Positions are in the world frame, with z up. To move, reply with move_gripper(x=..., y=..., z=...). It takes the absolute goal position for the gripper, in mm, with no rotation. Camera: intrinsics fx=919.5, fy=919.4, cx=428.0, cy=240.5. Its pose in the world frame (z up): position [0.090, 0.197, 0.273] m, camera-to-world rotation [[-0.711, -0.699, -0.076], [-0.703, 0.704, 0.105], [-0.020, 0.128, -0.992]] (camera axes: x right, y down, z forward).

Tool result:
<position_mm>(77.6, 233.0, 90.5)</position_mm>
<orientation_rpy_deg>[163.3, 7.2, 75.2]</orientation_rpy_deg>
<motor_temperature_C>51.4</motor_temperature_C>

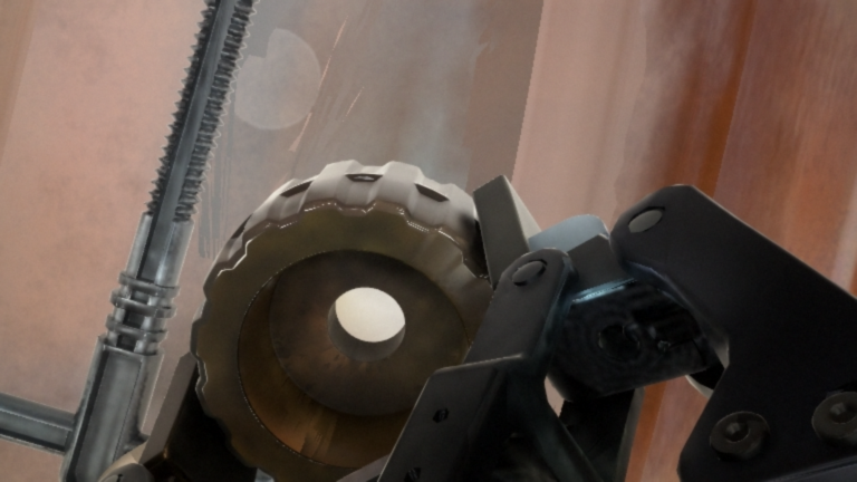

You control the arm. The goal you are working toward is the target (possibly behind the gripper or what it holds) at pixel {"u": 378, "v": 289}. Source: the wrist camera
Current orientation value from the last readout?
[163.3, 7.2, 75.2]
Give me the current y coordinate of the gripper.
233.0 mm
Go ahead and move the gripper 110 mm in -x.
move_gripper(x=-32.4, y=233.0, z=90.5)
